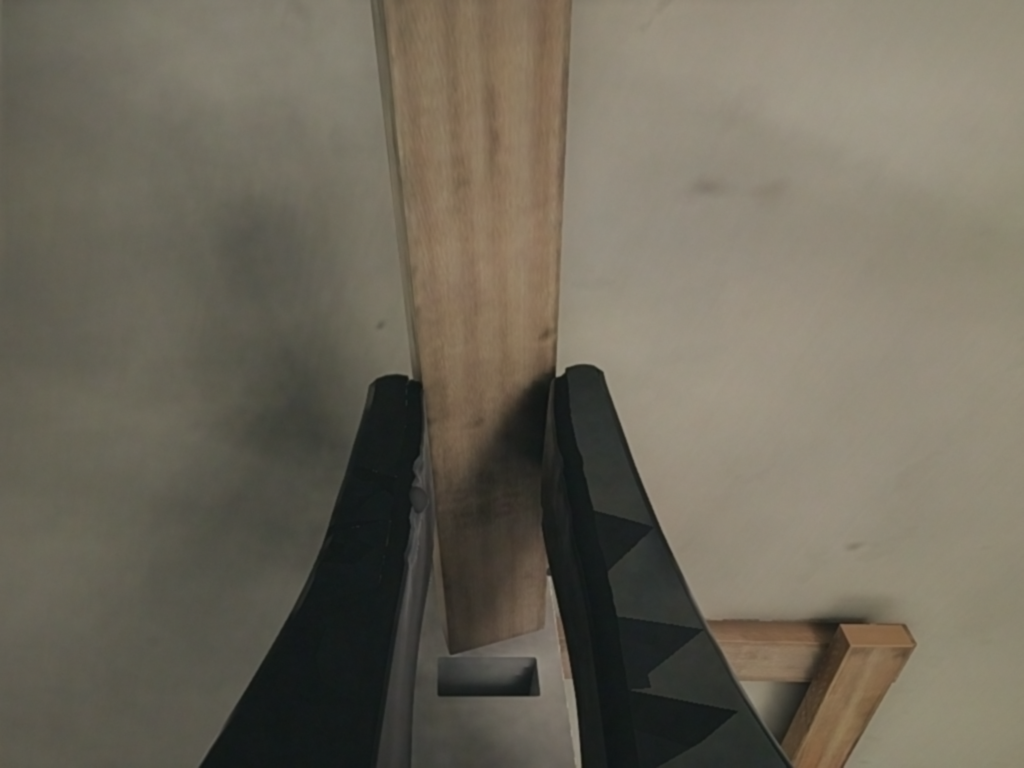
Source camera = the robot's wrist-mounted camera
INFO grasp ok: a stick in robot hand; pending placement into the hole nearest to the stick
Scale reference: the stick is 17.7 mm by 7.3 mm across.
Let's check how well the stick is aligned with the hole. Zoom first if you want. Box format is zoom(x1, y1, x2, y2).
zoom(220, 248, 740, 768)
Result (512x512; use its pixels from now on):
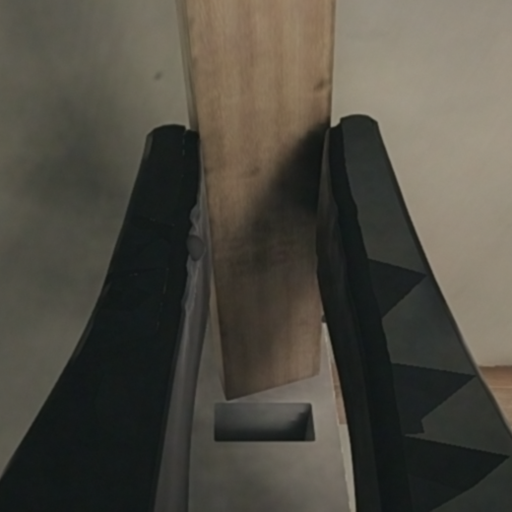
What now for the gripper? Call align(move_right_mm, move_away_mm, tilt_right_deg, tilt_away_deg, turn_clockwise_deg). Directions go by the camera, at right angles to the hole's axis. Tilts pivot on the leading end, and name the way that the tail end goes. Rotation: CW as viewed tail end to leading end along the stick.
align(0.4, 0.0, 5, 8, 14)
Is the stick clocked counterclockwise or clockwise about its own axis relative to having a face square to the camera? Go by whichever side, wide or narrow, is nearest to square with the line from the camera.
Counterclockwise
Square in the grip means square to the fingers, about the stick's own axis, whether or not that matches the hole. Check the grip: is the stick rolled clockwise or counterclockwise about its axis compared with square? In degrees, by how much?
Counterclockwise, 16°
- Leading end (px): (268,372)
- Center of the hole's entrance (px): (264,421)
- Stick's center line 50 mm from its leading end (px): (262,176)
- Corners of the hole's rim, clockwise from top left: (214,402), (311,402), (315,441), (214,441)
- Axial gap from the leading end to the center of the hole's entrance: 14.3 mm
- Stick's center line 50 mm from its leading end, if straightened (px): (297,147)
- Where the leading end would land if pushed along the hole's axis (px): (262,421)
